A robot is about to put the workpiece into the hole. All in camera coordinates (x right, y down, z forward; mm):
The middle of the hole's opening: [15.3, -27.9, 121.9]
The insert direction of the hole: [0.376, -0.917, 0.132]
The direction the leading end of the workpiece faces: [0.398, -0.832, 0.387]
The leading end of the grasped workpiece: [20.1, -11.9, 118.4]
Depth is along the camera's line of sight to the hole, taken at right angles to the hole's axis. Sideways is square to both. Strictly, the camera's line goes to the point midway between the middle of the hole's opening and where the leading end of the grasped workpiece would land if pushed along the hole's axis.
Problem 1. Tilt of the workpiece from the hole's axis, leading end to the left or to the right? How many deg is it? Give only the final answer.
1.8° right
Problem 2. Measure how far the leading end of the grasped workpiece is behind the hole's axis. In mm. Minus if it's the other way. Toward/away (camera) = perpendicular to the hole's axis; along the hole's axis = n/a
-0.9
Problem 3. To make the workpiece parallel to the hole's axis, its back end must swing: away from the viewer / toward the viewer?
away
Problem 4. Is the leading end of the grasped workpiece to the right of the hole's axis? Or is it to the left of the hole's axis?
right
